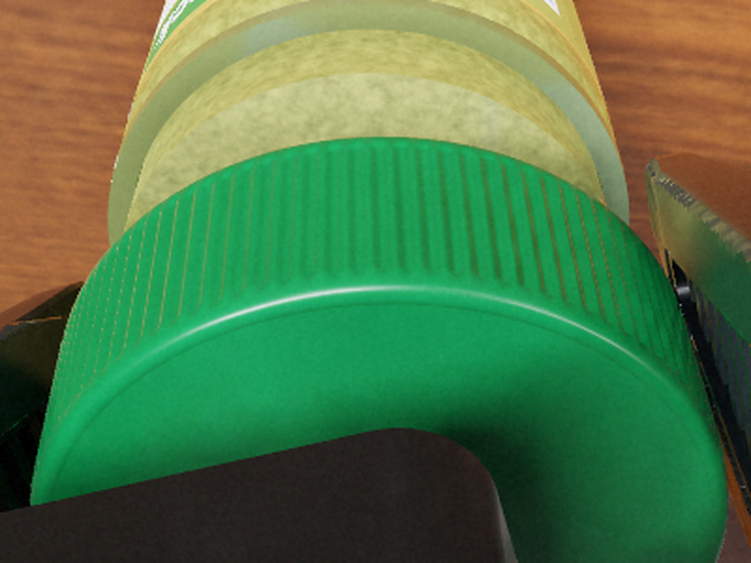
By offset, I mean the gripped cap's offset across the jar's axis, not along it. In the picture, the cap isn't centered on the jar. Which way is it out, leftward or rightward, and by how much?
Rightward, 1 mm

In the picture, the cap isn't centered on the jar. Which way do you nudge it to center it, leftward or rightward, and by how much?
Leftward, 1 mm

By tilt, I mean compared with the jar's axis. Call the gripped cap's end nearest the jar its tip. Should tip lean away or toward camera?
away

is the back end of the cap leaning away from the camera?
yes

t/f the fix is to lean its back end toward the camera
true
